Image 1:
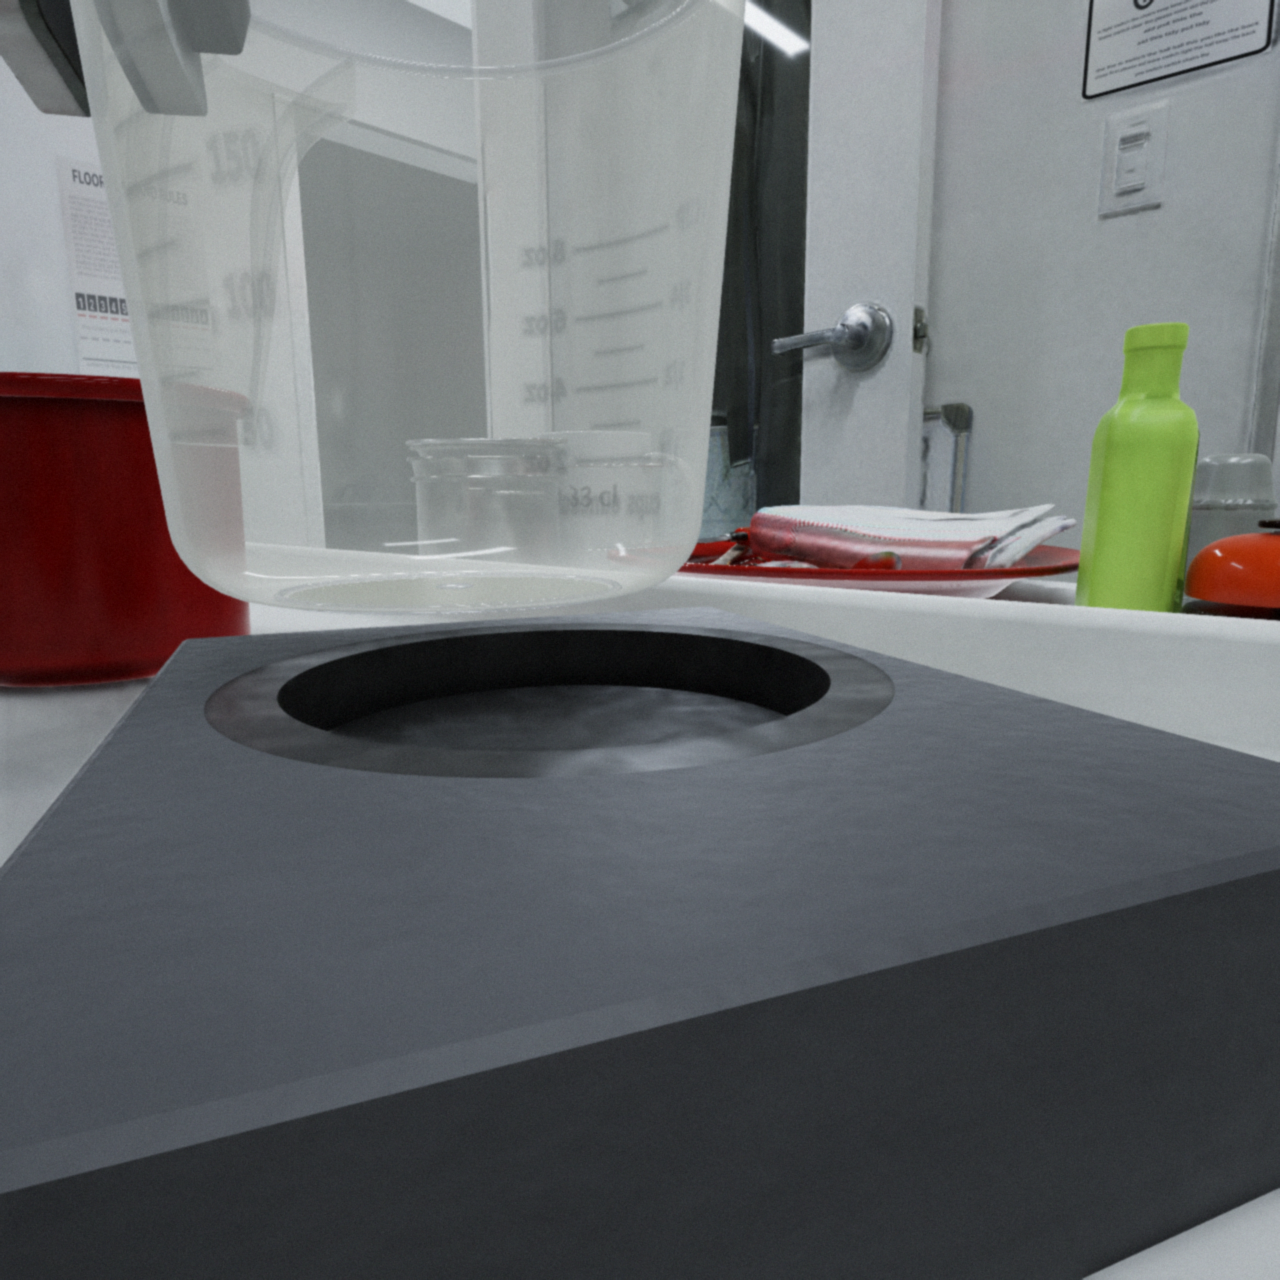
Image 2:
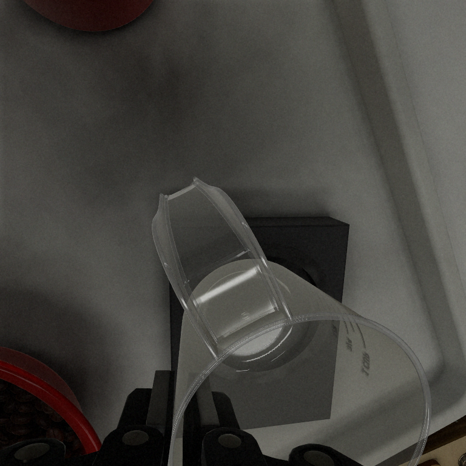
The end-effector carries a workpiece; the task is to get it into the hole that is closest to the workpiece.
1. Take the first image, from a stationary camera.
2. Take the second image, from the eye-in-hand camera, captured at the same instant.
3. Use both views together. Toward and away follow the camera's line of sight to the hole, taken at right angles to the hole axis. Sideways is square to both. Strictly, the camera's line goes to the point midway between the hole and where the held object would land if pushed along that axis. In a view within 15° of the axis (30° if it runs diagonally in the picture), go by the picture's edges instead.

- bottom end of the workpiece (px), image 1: [455, 593]
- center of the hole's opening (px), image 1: [561, 671]
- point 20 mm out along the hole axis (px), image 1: [558, 526]
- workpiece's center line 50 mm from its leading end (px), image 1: [439, 209]
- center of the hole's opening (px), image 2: [262, 316]
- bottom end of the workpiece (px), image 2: [245, 315]
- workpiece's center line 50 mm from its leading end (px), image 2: [272, 371]
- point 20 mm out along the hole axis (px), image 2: [272, 333]
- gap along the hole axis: 10.8 mm
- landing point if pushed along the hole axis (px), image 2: [241, 306]
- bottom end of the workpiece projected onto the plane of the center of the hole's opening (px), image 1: [458, 669]

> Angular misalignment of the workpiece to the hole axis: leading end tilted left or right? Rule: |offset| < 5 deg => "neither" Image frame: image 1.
neither

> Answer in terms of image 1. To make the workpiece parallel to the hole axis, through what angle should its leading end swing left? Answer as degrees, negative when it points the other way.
0

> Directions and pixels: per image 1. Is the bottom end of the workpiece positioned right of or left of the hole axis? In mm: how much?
left, 14.3 mm

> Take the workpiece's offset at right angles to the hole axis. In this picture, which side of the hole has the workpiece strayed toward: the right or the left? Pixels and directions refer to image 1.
It has strayed toward the left.

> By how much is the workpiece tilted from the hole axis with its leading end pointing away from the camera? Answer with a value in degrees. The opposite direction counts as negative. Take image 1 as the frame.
-1

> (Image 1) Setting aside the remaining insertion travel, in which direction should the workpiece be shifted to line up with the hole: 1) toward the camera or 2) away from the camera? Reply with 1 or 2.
1

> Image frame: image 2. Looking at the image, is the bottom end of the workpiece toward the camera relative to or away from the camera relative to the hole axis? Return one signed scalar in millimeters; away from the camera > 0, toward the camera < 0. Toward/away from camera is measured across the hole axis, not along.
-12.3

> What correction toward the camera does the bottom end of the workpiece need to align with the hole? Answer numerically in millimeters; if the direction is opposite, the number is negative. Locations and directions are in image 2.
-12.3
